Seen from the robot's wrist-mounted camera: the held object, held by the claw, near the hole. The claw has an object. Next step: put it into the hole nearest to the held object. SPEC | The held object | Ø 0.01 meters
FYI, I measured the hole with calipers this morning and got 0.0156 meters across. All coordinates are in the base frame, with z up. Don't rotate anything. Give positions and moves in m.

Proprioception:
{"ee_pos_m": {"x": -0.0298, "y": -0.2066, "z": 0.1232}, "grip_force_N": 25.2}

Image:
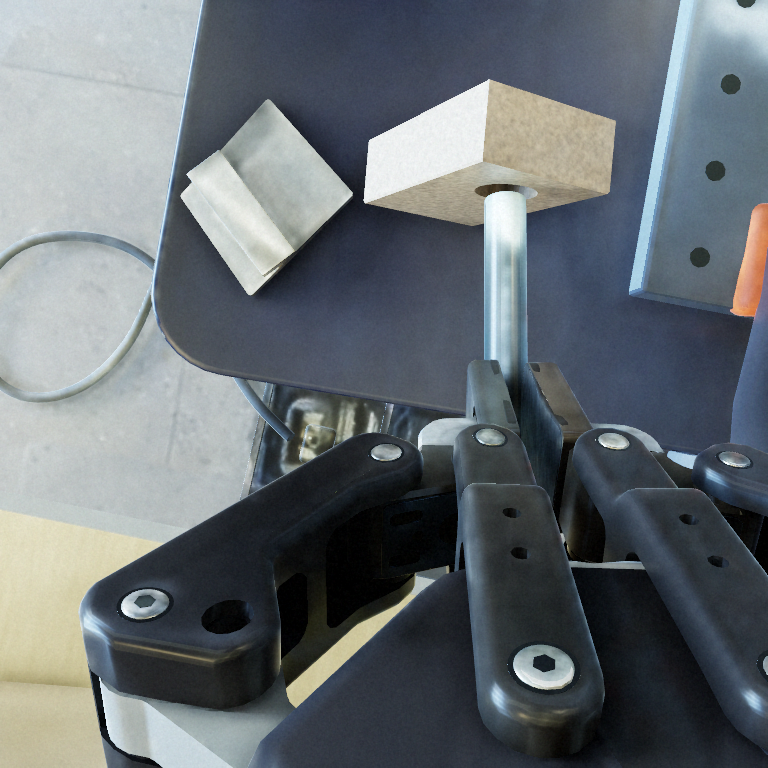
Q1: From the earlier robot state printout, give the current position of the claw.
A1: {"x": -0.0298, "y": -0.2066, "z": 0.1232}
